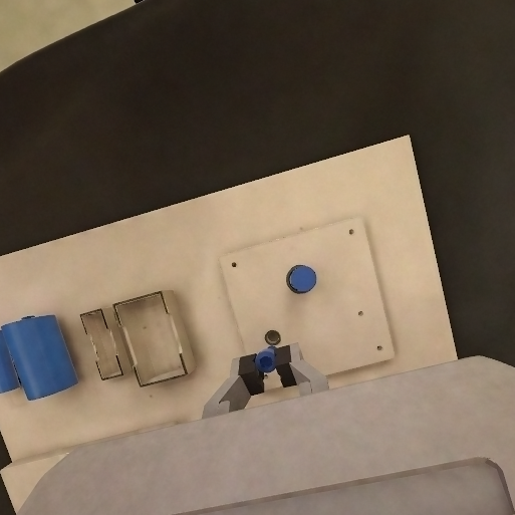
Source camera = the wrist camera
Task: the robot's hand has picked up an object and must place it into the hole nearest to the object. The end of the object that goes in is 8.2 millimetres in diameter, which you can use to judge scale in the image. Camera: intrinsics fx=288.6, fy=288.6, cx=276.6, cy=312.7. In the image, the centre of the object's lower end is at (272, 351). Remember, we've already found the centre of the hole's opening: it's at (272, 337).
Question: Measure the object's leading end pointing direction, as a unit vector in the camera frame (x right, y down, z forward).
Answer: [0.11, -0.08, 0.99]
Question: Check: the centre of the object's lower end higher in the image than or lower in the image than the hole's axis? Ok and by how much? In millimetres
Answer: Lower, 3.1 mm
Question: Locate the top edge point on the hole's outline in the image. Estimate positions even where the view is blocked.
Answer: (272, 332)
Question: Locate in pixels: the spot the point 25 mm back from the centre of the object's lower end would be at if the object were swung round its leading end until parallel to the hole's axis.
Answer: (269, 361)
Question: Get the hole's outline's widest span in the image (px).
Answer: 12 px
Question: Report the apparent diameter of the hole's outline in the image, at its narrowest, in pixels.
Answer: 11 px
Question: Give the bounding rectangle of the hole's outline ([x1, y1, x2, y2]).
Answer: [267, 332, 278, 343]
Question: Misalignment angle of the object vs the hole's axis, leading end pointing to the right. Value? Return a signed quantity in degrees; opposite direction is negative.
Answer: 4
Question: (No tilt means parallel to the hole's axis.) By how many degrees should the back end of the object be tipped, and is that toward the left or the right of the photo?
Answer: 4°, toward the right.
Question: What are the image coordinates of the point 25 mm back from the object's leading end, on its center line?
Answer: (266, 360)
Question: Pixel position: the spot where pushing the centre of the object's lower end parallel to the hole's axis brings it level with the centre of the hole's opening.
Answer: (274, 341)
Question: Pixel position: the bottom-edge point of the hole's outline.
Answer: (272, 343)
